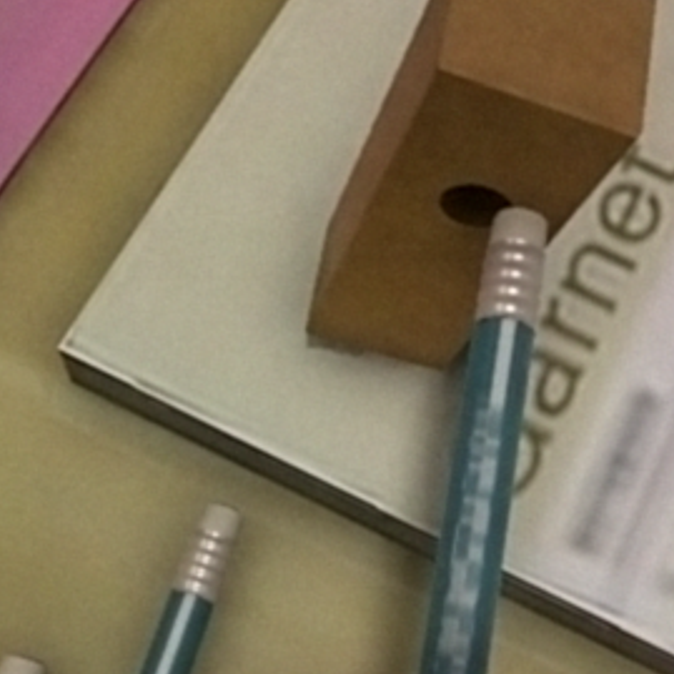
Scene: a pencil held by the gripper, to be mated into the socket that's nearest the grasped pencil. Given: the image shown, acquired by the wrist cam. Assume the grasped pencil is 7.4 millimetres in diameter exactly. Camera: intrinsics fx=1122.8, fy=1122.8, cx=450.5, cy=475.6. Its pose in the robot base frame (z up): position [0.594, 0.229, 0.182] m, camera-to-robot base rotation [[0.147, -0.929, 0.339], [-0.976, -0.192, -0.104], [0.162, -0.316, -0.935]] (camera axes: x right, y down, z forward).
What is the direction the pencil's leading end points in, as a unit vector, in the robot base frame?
[1.00, 0.00, 0.00]

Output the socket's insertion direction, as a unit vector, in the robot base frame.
[1.00, 0.00, 0.00]

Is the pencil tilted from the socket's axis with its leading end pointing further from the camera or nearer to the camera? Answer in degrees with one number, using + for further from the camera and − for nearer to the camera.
0

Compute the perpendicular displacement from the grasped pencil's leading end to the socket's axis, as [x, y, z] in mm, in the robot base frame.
[0.0, 5.6, -0.1]

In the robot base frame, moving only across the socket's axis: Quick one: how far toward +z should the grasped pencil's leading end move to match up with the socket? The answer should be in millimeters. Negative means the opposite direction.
-0.1

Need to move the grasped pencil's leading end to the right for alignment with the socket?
no

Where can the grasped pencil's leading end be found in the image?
(521,219)

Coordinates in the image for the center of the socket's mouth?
(476,206)

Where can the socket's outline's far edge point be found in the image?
(473,227)

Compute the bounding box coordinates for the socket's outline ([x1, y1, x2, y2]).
[439, 184, 513, 227]

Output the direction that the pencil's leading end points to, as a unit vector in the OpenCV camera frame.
[0.15, -0.93, 0.34]

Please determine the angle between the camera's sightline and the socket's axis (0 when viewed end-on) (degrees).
57 deg

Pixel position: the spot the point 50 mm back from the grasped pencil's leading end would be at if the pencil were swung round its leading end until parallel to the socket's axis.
(461,623)

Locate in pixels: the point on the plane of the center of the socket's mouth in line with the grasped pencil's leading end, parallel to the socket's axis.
(521,216)
